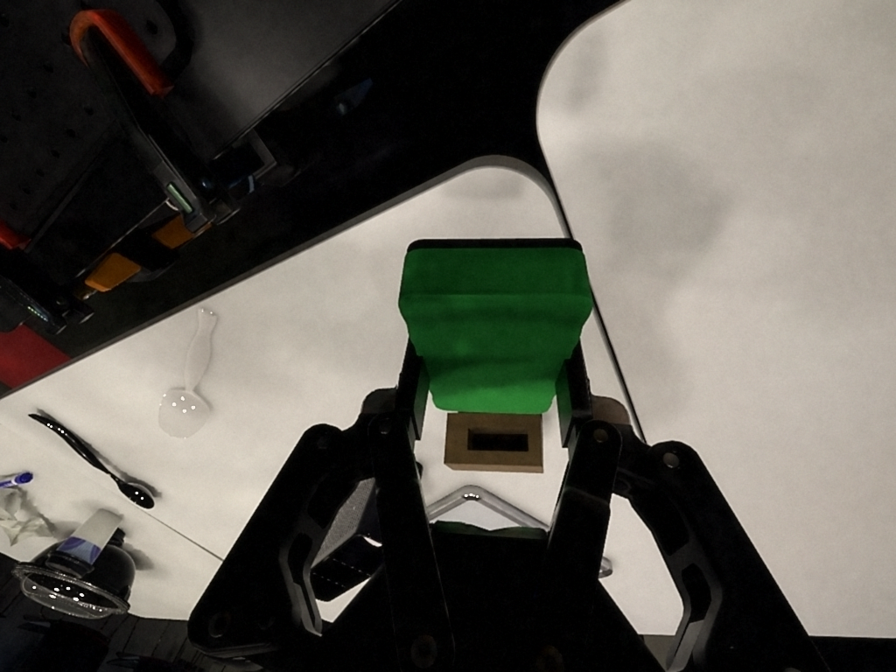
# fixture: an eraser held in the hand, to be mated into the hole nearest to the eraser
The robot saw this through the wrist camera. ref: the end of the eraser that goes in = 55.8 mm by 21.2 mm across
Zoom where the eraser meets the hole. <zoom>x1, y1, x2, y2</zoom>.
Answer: <zoom>290, 250, 650, 610</zoom>
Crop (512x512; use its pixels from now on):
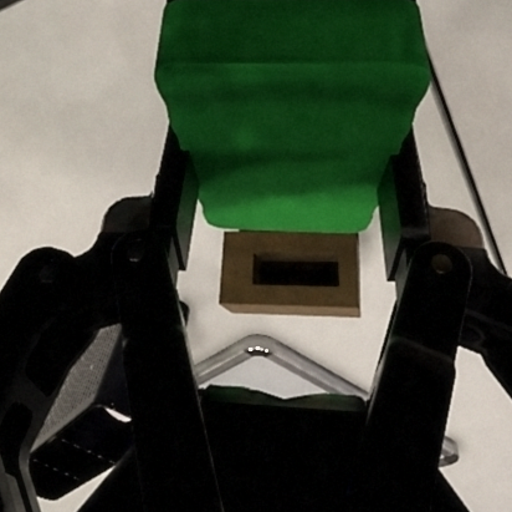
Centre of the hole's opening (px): (294, 268)
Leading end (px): (286, 203)
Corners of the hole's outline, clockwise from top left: (253, 251), (338, 252), (339, 286), (251, 284)
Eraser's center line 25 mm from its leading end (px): (286, 175)
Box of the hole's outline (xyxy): [251, 251, 339, 286]
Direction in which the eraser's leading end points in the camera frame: [0.09, 0.48, 0.87]
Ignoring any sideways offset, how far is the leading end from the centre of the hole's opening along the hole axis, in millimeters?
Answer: Can't tell exactly when looking along the axis: roughly 171 to 211 mm. A side view would settle it.
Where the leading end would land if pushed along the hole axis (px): (329, 296)
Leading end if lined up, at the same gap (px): (230, 160)
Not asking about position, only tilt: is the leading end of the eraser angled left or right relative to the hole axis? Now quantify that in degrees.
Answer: 9° left
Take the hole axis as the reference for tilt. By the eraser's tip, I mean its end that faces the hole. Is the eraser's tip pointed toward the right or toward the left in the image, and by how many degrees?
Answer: Toward the left, 9°
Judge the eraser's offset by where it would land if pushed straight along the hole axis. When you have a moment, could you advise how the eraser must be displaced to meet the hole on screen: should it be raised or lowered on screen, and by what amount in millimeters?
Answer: Raised, 18.8 mm
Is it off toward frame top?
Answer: No
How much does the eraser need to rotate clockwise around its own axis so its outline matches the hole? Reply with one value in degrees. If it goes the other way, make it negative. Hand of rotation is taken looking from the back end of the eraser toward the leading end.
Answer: +1
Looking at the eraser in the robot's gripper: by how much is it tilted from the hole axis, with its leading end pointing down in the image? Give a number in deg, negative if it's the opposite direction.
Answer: +1
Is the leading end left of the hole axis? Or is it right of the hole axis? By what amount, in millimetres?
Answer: 20.5 mm right
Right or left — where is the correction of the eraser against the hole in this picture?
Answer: Left
